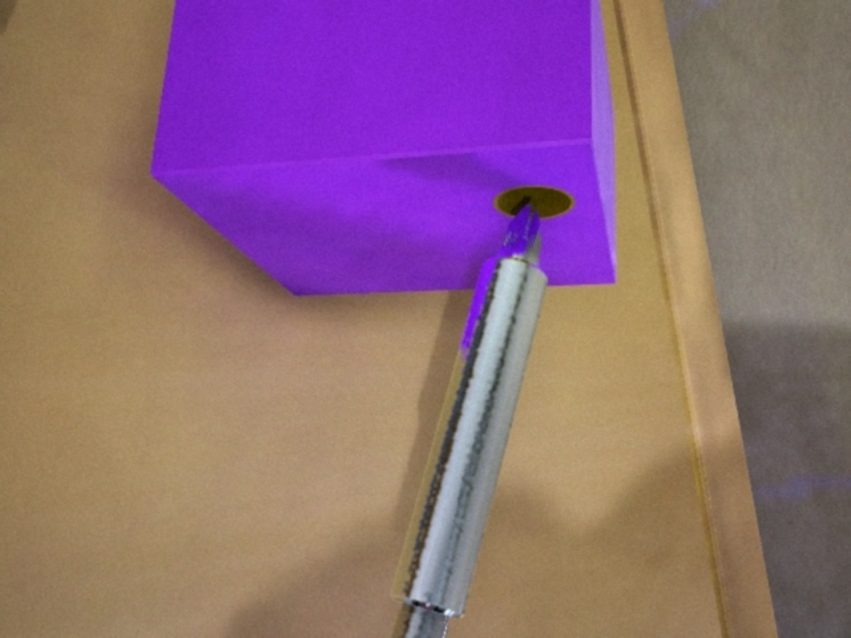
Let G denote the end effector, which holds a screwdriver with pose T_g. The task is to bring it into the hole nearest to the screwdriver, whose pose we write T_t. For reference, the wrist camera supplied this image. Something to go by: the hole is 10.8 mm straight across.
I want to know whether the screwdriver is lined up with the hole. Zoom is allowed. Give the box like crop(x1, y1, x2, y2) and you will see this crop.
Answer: crop(370, 170, 660, 460)
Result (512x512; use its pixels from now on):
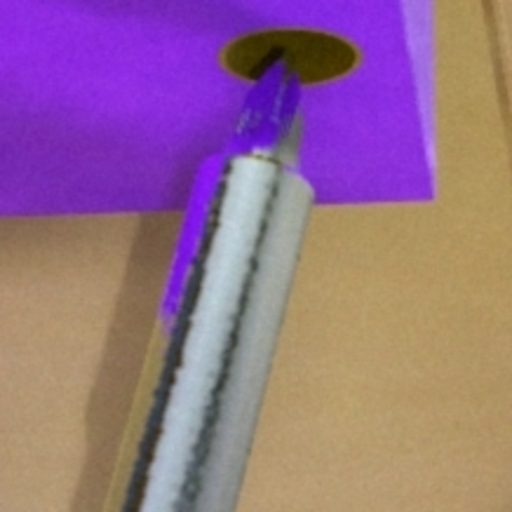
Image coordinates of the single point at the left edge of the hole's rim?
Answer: [224, 58]
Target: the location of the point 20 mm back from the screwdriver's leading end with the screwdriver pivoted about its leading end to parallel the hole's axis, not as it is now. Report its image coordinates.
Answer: [287, 293]
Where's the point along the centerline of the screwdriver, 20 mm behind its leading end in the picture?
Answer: [231, 281]
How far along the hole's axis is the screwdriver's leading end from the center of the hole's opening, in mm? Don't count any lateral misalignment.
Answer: 1.4 mm
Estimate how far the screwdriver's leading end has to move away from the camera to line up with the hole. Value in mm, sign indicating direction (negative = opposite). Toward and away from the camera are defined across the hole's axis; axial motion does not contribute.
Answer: 3.4
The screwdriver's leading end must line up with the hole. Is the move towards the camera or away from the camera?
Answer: away
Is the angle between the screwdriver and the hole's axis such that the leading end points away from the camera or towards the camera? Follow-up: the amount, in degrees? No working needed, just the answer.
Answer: 4° away
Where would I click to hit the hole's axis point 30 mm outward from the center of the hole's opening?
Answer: [285, 413]
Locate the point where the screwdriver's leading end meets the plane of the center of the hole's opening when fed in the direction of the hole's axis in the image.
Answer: [290, 40]
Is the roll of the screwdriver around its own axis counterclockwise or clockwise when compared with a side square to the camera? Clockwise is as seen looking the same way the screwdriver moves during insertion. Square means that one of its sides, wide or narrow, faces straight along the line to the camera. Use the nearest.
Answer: counterclockwise
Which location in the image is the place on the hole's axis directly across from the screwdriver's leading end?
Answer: [289, 73]
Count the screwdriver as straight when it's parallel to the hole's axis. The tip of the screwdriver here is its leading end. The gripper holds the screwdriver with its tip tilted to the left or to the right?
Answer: The tip is tilted to the right.
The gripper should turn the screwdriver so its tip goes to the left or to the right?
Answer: So the tip goes to the left.
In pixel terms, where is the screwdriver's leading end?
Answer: [290, 56]
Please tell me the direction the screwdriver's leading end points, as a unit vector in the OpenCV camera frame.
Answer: [0.26, -0.91, 0.33]
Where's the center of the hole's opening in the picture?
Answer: [289, 58]
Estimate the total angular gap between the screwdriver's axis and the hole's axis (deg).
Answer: 13
